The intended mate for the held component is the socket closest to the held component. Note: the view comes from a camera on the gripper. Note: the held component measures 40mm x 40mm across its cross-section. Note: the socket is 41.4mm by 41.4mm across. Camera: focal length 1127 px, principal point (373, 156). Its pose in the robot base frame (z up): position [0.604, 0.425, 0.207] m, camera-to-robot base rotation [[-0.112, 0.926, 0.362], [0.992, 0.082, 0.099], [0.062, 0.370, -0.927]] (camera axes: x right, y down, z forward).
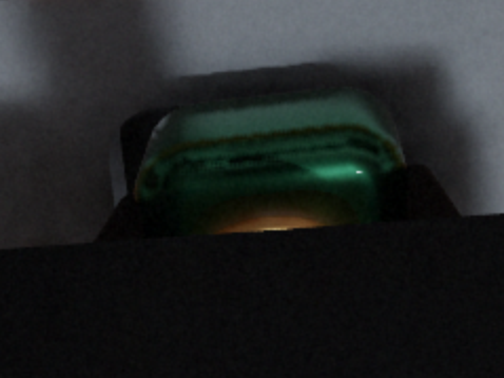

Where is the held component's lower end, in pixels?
(282, 204)
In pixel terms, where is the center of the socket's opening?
(241, 220)
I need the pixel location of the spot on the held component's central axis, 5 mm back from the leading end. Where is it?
(282, 216)
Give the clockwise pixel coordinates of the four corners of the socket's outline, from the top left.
(102, 110), (359, 96), (368, 320), (131, 334)
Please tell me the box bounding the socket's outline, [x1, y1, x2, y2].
[102, 96, 368, 334]
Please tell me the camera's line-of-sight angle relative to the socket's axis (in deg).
25.1
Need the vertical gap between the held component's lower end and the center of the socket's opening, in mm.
2
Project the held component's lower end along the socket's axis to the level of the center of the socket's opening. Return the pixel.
(282, 198)
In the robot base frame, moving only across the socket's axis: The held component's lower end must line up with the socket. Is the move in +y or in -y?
-y
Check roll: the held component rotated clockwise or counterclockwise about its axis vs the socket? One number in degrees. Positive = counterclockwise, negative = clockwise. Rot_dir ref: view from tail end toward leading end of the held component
3.6
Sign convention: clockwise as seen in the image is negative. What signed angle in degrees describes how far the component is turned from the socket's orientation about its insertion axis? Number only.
3.6
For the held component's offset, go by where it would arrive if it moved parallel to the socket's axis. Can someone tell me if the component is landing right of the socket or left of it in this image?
It's landing right of it.
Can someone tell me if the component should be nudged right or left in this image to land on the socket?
It should be nudged left.
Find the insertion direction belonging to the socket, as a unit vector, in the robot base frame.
[0.00, 0.00, -1.00]
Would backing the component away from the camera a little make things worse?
No
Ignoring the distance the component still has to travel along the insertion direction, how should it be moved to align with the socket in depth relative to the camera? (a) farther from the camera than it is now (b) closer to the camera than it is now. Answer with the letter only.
a
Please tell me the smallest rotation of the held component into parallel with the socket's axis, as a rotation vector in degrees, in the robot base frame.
[0, 0, 0]
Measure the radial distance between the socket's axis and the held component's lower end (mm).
8
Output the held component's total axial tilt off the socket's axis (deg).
0.2
